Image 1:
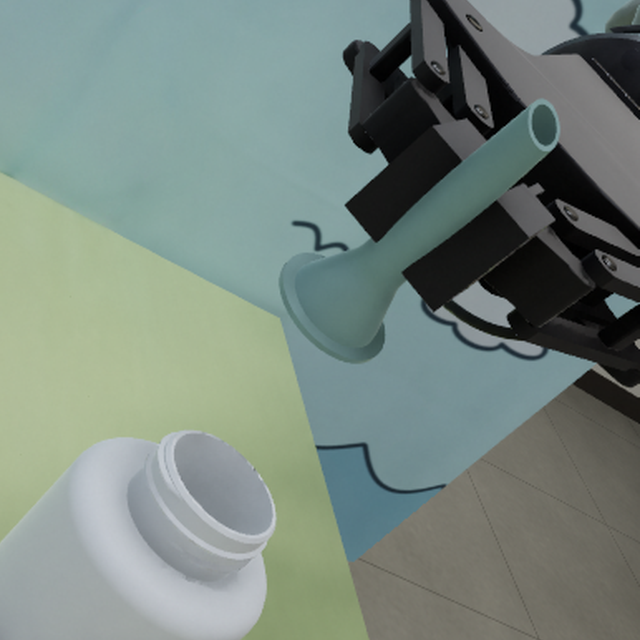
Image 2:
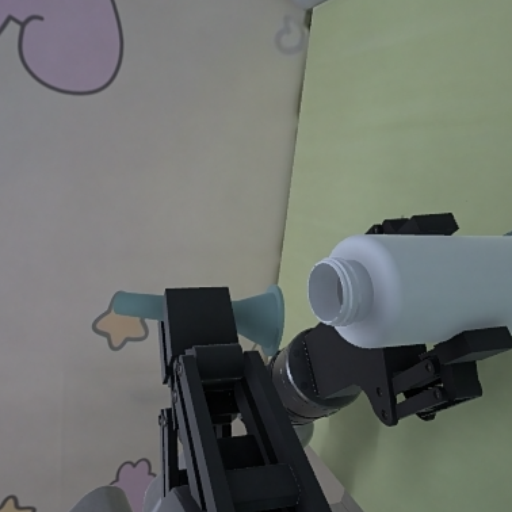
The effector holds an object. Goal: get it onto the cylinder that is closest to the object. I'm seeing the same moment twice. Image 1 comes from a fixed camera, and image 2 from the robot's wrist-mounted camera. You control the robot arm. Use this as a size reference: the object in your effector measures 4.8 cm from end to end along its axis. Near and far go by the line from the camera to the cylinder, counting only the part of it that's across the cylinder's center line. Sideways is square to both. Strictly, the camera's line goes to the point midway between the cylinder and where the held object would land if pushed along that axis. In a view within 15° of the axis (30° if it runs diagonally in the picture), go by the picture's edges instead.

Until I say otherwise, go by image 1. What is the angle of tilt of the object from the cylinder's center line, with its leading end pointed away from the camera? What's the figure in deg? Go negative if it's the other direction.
13

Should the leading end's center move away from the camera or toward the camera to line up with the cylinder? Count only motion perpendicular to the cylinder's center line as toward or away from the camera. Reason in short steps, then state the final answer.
Image 1: leading end at (330, 308), cylinder at (224, 482)
Image 2: leading end at (272, 320), cylinder at (324, 291)
Let g be the gap along the axis, d the offset away from image 1's camera, and s the offset to the right in image 1
s ≈ -7.8 mm
In image 1 it looks 33.2 mm out along the axis: 0.85 g + 0.52 d + 0.01 s = 33.2
In image 2 it looks 8.3 mm across the axis (down is positive): 0.83 d + 0.56 s = 8.3
Solving: g = 29.8 mm, d = 15.3 mm
Answer: toward
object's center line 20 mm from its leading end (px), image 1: (412, 238)
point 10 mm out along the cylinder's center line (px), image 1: (261, 445)
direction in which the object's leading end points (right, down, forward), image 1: [-0.50, 0.53, 0.68]
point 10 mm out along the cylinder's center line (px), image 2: (300, 292)
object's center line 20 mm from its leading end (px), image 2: (208, 313)
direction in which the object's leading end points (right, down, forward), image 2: [0.98, 0.13, 0.13]
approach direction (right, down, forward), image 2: [0.94, 0.03, 0.34]
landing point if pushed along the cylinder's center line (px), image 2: (352, 316)
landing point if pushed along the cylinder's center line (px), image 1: (223, 419)
